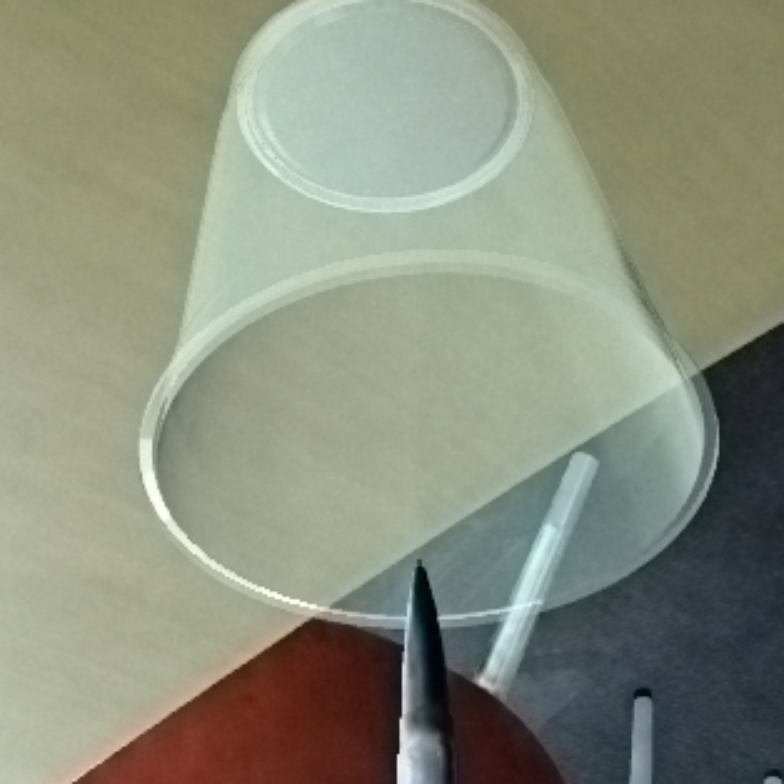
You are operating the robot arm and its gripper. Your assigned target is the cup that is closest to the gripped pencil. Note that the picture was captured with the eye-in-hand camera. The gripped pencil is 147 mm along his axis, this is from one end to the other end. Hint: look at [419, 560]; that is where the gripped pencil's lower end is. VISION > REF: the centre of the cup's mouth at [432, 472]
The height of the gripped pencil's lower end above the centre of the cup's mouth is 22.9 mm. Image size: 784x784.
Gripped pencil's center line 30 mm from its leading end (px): [426, 748]
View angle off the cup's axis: 49°
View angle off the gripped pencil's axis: 64°
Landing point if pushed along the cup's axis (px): [407, 449]

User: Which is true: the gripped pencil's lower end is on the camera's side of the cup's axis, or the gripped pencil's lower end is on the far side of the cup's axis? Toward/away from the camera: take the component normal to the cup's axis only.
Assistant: Camera's side

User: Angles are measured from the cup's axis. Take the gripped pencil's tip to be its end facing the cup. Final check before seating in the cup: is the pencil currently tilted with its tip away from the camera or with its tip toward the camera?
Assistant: It is tilted with its tip 12° toward the camera.
